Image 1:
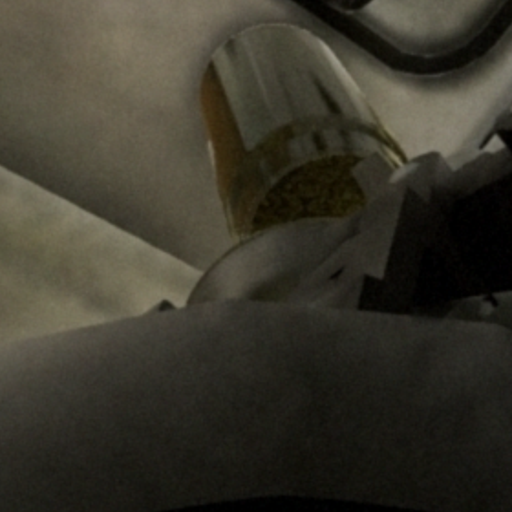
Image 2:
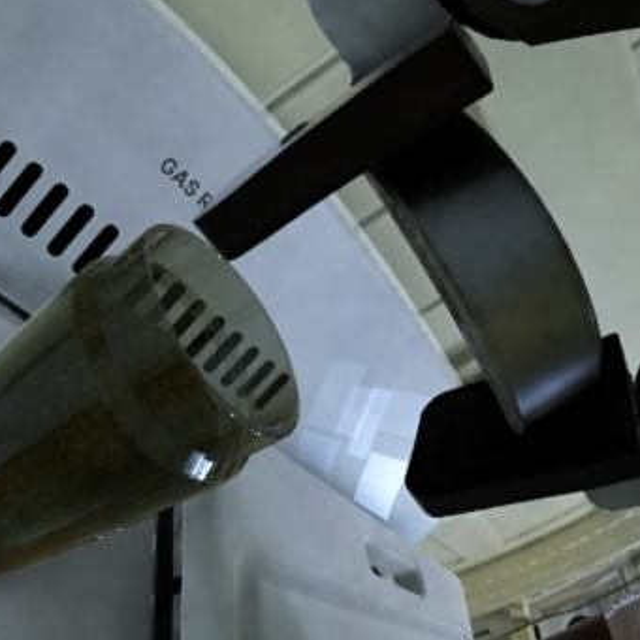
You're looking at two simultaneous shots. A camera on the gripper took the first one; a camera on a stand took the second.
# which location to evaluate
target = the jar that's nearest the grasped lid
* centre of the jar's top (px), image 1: (335, 232)
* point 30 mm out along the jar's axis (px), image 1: (372, 318)
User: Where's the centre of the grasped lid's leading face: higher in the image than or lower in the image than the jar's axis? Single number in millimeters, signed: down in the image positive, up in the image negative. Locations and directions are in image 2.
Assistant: +11.7
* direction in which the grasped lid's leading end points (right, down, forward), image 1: [-0.18, -0.37, 0.91]
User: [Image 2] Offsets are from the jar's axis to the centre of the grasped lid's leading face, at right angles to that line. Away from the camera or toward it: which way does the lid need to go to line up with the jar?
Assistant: away
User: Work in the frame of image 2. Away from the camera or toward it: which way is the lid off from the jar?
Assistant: toward
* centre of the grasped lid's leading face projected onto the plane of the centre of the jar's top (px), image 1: (279, 236)
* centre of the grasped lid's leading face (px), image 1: (308, 326)
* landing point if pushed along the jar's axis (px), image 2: (263, 390)
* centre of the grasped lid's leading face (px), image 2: (437, 286)
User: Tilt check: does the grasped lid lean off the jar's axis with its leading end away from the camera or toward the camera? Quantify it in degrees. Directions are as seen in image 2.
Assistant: toward, 1°
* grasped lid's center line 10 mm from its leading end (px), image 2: (495, 249)
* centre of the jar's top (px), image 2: (231, 323)
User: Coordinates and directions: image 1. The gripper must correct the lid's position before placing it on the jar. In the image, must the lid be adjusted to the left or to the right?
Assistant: To the right
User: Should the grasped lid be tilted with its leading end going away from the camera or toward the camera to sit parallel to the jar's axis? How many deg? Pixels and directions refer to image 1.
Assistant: away, 1°
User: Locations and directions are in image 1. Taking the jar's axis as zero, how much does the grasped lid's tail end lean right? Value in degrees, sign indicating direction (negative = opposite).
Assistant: 0
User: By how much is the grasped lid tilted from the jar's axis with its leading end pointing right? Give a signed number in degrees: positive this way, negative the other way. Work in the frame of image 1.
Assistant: 0
